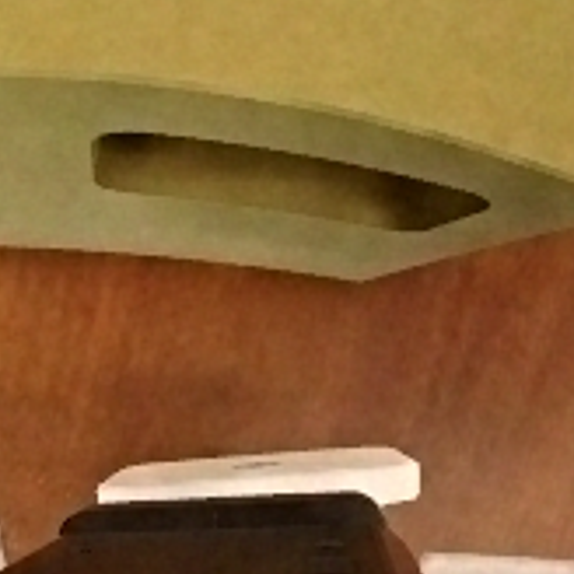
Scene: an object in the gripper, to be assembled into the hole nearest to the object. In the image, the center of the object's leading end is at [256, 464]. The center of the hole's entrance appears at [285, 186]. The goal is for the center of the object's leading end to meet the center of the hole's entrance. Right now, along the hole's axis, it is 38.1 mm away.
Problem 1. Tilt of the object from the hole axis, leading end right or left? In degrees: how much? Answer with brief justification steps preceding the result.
Leading end at [256, 464]
10 mm back along its center line: [261, 526]
If it were straight, that would be at [250, 526]
The difference has a component of 10.7 px right
At about 6.31 px/mm, that's 10.7 / 6.31 = 1.7 mm
Its tail end leans asin(1.7 / 10) = 10° that way, so its leading end points left
Final answer: Left, 10°
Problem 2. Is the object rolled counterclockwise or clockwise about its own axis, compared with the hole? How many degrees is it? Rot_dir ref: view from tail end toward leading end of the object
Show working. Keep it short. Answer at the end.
Across its leading end, its midline runs from [107, 476] to [406, 453]
Matched to the hole, that would run from [104, 481] to [396, 450]
So it's rolled about 12° counterclockwise
Final answer: Counterclockwise, 12°
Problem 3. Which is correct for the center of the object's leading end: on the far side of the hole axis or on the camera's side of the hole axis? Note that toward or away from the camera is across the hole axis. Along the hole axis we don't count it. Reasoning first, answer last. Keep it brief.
Leading end at [256, 464], hole at [285, 186]
Gap along the axis ≈ 38.1 mm
Pushed straight in, it lands at [280, 221]
Its miss has a component of 35.4 px away from the camera
Scale that way ≈ 1.74 px/mm
Offset = 35.4 / 1.74 = 20.3 mm
Final answer: Far side
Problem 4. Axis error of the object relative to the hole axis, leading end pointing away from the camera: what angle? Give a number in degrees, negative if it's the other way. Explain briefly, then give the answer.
If it were straight, the object would be seen about 97° from end-on
It's seen about 98° from end-on
Its tail end leans 98 - 97 = 1° away from the camera, so its leading end points towards the camera
Final answer: -1
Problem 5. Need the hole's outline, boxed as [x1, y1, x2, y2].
[89, 127, 508, 235]
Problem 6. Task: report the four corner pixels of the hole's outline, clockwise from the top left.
[89, 127], [508, 202], [414, 235], [93, 190]
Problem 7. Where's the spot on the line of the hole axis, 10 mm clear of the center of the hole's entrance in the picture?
[277, 261]
